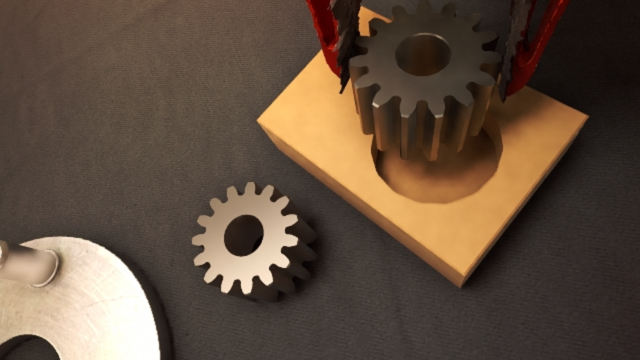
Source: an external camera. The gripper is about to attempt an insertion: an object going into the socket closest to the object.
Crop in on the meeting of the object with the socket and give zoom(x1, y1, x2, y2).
zoom(260, 0, 560, 300)
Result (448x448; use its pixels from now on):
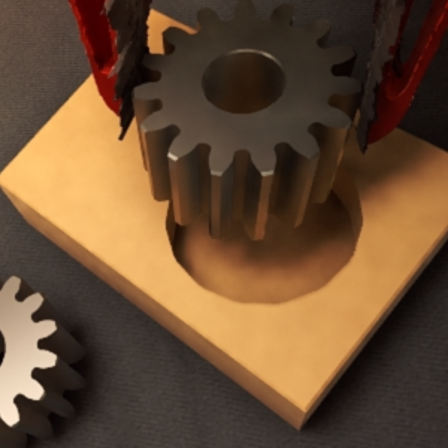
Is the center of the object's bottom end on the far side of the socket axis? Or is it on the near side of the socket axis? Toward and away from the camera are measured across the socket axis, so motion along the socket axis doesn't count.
Far side
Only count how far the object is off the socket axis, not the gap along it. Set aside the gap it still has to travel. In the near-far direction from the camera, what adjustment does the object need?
Move it nearer the camera.
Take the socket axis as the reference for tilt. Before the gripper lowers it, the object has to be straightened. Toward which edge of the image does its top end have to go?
Left
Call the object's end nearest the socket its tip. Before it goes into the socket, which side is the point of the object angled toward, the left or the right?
It's angled toward the left.
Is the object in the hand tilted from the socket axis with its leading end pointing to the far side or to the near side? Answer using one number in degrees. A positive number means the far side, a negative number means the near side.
-3
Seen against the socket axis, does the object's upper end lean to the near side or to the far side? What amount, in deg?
3 deg to the far side
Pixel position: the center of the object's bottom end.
(238,158)
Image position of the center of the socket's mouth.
(260,215)
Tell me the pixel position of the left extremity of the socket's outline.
(165,220)
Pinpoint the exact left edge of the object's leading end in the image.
(144,162)
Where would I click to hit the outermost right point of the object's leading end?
(337,154)
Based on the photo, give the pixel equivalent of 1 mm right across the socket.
4.5
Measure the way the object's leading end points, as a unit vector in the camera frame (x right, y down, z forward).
[0.18, 0.42, 0.89]
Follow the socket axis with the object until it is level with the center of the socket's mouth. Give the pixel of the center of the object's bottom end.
(239,178)
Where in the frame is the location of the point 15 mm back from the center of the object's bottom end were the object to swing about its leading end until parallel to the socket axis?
(235,119)
